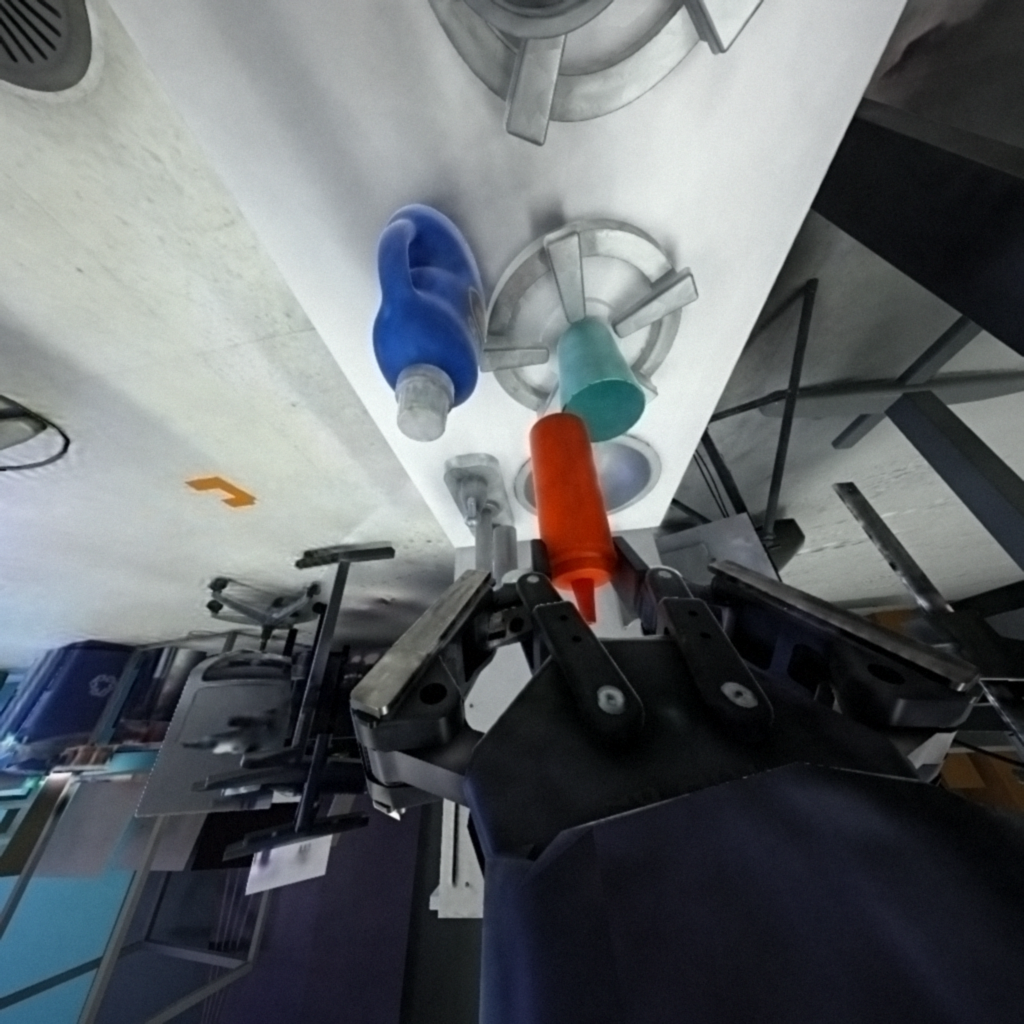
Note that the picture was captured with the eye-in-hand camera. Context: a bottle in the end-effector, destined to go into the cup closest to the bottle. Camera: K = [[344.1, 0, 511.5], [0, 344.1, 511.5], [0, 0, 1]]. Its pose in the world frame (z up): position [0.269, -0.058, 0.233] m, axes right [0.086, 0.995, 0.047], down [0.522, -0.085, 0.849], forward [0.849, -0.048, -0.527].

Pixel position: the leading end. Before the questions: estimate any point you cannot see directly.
x=557, y=434
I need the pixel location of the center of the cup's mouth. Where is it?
x=602, y=413
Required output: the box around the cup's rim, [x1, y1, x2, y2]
[562, 379, 643, 441]
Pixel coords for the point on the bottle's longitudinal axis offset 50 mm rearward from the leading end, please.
x=569, y=503
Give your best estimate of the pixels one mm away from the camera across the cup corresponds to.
1.2
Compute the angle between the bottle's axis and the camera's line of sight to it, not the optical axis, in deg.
45 deg
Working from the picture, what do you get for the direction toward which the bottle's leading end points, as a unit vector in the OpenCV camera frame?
[-0.05, -0.84, 0.54]
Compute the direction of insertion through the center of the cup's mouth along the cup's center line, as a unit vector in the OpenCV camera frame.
[-0.05, -0.85, 0.53]
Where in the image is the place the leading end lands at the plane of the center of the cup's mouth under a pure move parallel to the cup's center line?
x=556, y=427
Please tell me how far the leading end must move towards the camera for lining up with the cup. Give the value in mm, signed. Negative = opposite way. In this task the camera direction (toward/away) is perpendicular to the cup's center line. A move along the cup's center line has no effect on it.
2
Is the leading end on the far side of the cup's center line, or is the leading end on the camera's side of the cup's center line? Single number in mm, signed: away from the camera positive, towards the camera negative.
2
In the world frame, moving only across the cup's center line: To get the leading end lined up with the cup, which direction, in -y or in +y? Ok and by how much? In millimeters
+y, 26 mm
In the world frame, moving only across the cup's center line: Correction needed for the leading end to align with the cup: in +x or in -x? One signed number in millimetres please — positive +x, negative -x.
-8
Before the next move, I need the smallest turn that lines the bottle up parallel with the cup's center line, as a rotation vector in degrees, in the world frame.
[0, 1, 0]
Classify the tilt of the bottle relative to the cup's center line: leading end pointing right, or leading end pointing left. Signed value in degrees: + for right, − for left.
0
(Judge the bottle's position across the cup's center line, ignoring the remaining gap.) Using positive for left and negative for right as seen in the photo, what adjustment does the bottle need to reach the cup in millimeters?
-27 mm
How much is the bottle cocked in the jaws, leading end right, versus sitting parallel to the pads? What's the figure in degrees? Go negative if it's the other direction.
-1
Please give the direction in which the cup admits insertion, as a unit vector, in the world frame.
[0.00, 0.00, -1.00]
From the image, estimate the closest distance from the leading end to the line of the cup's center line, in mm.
28 mm
